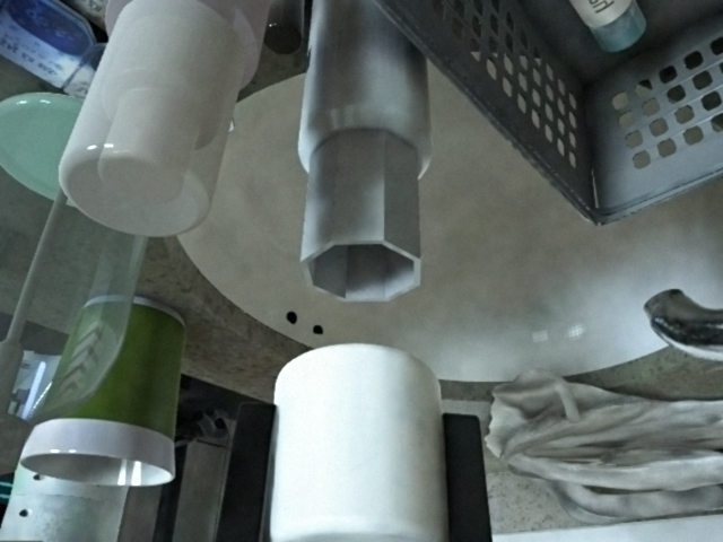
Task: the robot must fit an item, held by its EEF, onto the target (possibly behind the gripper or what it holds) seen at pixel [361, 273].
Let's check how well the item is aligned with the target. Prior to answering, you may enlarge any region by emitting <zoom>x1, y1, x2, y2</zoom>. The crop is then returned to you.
<zoom>110, 122, 530, 542</zoom>
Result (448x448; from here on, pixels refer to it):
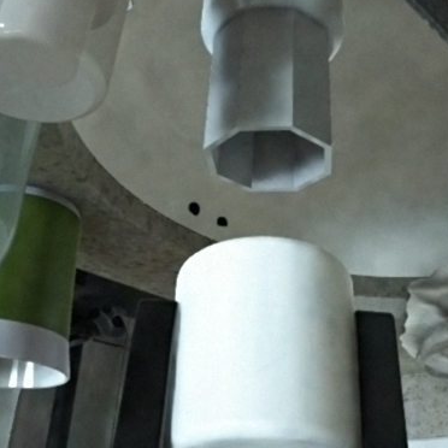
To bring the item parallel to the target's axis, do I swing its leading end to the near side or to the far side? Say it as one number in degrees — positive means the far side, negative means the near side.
-8
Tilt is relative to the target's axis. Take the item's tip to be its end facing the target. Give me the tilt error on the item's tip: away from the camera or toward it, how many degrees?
Away from the camera, 8°
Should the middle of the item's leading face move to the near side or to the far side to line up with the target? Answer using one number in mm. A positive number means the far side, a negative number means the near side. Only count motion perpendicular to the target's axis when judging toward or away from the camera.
-3.1
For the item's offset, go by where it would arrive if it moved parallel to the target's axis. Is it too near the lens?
No
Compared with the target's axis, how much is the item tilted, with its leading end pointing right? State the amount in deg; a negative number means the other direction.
0
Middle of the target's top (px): [268, 161]
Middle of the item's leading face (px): [264, 277]
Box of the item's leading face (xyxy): [179, 232, 350, 314]
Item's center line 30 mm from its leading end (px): [261, 437]
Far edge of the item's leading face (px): [263, 314]
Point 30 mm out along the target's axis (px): [264, 296]
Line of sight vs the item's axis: 62°
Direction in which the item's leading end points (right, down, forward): [0.02, -0.78, 0.63]
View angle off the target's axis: 59°
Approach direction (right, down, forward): [0.03, -0.85, 0.52]
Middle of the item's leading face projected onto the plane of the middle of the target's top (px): [268, 169]
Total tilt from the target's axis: 8°
